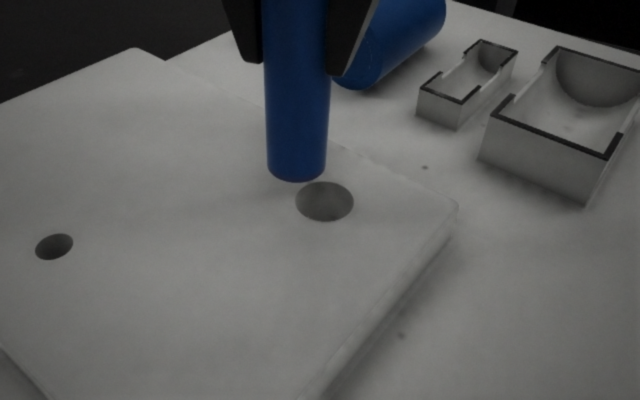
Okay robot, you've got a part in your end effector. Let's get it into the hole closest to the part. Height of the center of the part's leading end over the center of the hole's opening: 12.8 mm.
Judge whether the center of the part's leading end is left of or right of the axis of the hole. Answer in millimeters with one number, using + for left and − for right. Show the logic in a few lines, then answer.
Lower end at (296, 164), hole at (324, 200)
Gap along the axis ≈ 12.8 mm
Pushed straight in, it lands at (296, 198)
Its miss has a component of 27.8 px left
Scale that way ≈ 3.46 px/mm
Offset = 27.8 / 3.46 = 8.0 mm
Answer: 8.0

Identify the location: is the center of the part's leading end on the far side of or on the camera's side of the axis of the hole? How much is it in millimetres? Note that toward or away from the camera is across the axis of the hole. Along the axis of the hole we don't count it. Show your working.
Lower end at (296, 164), hole at (324, 200)
Gap along the axis ≈ 12.8 mm
Pushed straight in, it lands at (296, 198)
Its miss has a component of 1.1 px away from the camera
Scale that way ≈ 2.37 px/mm
Offset = 1.1 / 2.37 = 0.5 mm
Answer: 0.5 mm to the far side

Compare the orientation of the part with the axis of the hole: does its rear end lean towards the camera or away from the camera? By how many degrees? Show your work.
Lower end at (296, 164)
30 mm back along its center line: (296, 65)
If it were straight, that would be at (295, 64)
The difference has a component of 1.2 px towards the camera
At about 2.13 px/mm, that's 1.2 / 2.13 = 0.6 mm
Its rear end leans asin(0.6 / 30) = 1° that way, so its lower end points away from the camera
Answer: 1° towards
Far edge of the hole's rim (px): (324, 181)
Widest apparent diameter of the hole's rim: 58 px
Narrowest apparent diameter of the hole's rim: 39 px
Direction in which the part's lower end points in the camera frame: [-0.03, 0.72, 0.70]
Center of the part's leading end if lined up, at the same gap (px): (325, 166)
